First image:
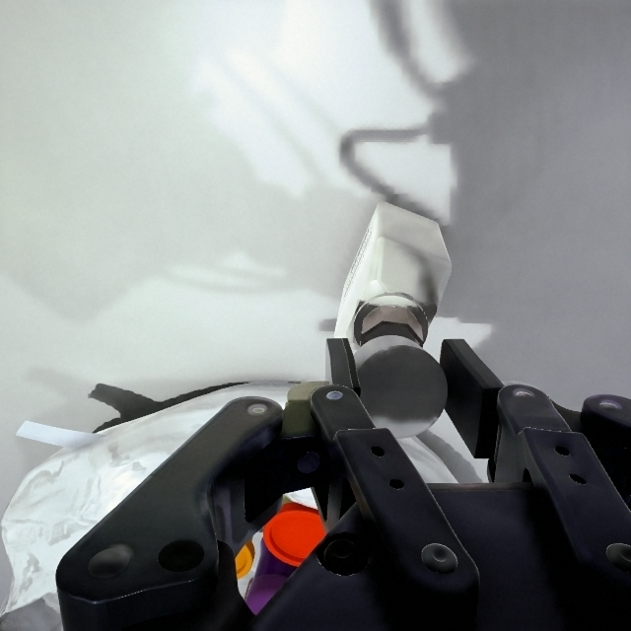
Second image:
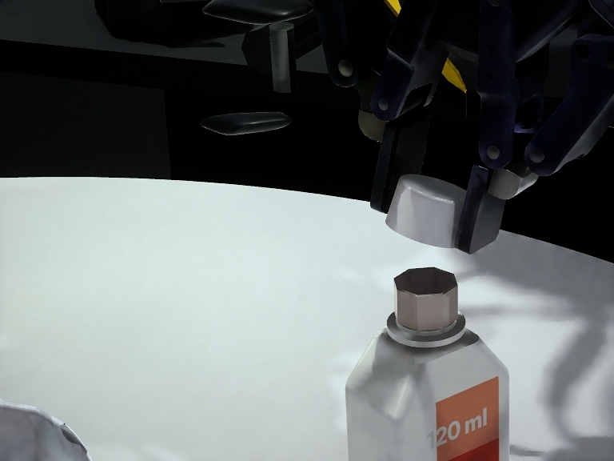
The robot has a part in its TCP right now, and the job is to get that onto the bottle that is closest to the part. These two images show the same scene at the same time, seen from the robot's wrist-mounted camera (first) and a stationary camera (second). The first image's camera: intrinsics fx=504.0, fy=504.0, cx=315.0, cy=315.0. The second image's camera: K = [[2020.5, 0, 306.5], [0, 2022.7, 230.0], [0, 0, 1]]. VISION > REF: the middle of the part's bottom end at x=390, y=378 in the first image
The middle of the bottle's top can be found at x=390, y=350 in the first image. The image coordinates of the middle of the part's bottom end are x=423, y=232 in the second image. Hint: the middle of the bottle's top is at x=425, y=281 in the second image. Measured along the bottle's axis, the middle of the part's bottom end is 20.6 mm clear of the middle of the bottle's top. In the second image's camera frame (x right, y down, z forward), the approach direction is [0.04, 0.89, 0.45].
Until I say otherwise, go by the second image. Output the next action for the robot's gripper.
Tilt the part's tail end 18 degrees to the left and 11 degrees toward the viewer, pivoting on its leading end. Then push it straight on.
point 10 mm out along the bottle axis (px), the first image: x=390, y=363
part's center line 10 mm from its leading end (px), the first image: x=395, y=386
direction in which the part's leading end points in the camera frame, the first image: [-0.04, -0.12, 0.99]
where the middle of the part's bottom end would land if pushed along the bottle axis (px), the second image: x=424, y=280
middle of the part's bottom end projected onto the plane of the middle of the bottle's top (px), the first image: x=389, y=349
